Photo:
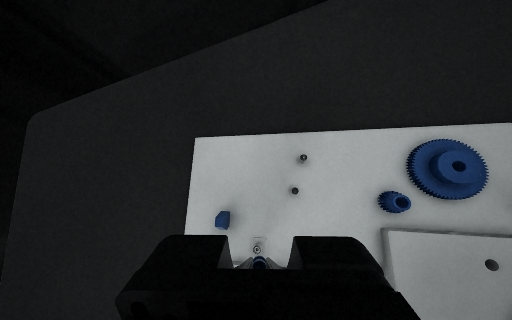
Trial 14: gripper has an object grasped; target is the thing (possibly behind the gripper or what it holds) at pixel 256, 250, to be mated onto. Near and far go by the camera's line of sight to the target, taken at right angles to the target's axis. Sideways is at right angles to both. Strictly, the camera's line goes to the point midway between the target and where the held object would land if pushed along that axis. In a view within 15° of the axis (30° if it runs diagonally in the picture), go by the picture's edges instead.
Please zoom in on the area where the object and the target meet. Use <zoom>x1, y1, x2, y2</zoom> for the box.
<zoom>220, 220, 320, 320</zoom>
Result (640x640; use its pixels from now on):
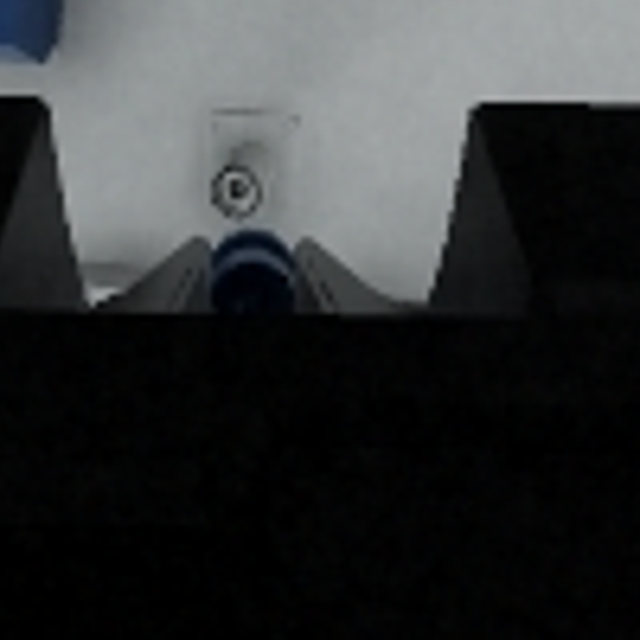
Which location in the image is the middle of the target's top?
(235, 193)
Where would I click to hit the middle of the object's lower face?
(252, 282)
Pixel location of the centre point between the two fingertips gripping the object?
(247, 265)
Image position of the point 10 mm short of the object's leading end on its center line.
(251, 305)
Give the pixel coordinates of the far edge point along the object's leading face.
(228, 333)
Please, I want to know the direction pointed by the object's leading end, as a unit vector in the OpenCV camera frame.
[0.03, 0.31, 0.95]
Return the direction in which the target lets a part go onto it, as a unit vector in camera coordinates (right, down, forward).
[0.20, 0.21, 0.96]
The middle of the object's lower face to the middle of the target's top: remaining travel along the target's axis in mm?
Can't tell exactly from this far: probably 9 to 29 mm. A closer look would settle it.
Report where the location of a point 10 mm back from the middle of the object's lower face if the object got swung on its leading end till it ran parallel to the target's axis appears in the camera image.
(239, 312)
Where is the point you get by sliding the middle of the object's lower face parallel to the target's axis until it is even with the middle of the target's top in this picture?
(275, 229)
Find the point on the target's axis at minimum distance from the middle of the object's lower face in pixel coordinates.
(207, 241)
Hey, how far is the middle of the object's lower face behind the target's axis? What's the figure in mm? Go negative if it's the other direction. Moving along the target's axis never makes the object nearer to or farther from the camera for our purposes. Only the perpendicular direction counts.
1.1
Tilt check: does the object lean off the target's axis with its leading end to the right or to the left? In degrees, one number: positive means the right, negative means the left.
-6
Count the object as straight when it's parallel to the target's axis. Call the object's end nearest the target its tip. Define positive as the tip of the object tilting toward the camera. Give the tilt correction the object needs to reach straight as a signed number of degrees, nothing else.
10
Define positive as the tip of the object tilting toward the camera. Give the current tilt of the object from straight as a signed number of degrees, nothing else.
-10
